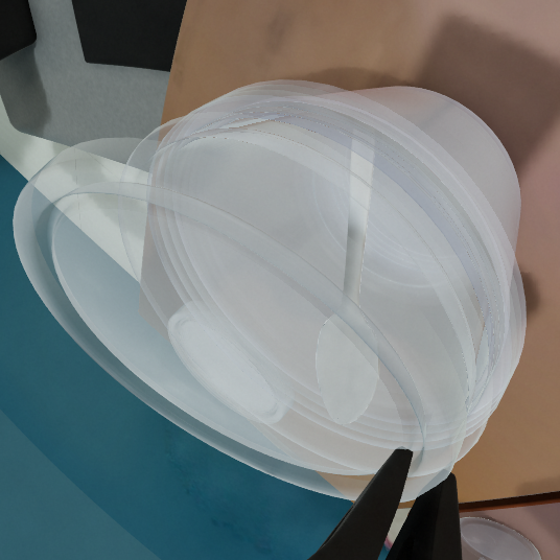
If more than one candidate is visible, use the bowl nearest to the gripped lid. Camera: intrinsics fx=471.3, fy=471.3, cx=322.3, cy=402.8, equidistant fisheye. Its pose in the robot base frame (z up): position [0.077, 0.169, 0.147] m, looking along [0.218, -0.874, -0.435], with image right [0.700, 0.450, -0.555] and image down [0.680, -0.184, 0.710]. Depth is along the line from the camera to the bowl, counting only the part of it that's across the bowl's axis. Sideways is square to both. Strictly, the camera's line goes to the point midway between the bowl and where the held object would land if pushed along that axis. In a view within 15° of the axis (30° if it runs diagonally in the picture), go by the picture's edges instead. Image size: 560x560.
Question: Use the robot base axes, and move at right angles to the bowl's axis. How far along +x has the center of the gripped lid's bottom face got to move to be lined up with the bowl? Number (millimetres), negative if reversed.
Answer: 5.3
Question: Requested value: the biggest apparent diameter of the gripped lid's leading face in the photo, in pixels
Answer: 500 px
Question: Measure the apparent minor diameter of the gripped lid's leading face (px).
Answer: 232 px
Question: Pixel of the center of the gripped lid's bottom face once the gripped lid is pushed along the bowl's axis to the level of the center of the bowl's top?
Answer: (256, 317)
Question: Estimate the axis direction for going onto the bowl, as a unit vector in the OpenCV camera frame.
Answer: [0.55, -0.71, 0.43]
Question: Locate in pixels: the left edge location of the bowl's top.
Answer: (116, 188)
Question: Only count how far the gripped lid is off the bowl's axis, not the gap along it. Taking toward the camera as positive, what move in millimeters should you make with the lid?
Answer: -2.1 mm
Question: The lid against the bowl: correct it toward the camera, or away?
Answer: away
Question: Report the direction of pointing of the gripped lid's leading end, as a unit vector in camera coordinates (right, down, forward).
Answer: [0.43, -0.81, 0.40]
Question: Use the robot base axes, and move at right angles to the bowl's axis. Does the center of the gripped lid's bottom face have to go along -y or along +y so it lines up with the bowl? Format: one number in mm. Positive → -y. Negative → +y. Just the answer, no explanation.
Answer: 2.0
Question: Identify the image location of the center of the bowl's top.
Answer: (268, 334)
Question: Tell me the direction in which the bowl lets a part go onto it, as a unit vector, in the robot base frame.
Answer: [0.00, 0.00, -1.00]
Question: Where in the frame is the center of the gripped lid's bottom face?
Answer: (220, 354)
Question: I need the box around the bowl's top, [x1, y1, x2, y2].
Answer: [116, 121, 484, 477]
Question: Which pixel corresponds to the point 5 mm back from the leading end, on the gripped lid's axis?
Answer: (209, 370)
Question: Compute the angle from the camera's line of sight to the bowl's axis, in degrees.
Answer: 62°
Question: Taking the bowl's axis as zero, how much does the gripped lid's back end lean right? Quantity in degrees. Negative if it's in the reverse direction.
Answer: 9
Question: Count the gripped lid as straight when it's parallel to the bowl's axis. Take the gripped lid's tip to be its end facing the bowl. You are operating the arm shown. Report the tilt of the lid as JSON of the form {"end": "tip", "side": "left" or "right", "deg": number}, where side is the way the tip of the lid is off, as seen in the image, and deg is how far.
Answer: {"end": "tip", "side": "left", "deg": 9}
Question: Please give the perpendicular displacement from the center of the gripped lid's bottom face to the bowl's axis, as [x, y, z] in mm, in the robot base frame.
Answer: [5.3, -2.0, 0.0]
